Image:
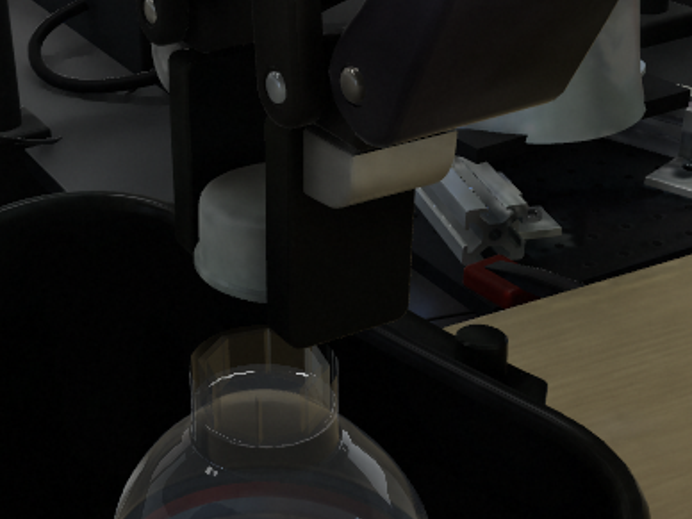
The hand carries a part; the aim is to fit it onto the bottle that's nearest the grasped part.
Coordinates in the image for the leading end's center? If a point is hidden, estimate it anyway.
(282, 260)
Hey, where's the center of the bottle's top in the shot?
(262, 362)
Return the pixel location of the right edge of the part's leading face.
(374, 260)
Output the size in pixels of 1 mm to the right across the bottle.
5.9
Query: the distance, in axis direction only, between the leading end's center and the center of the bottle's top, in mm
19.3
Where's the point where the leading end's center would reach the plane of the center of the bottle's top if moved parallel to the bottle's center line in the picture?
(285, 358)
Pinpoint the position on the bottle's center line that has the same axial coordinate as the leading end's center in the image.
(260, 264)
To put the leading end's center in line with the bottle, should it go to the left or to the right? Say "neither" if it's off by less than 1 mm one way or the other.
left
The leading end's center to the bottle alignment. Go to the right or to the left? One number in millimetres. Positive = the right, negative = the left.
-3.7
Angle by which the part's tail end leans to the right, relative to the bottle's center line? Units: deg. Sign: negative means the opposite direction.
1.0
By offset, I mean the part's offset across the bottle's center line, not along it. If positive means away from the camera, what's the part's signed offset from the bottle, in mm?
+1.3 mm
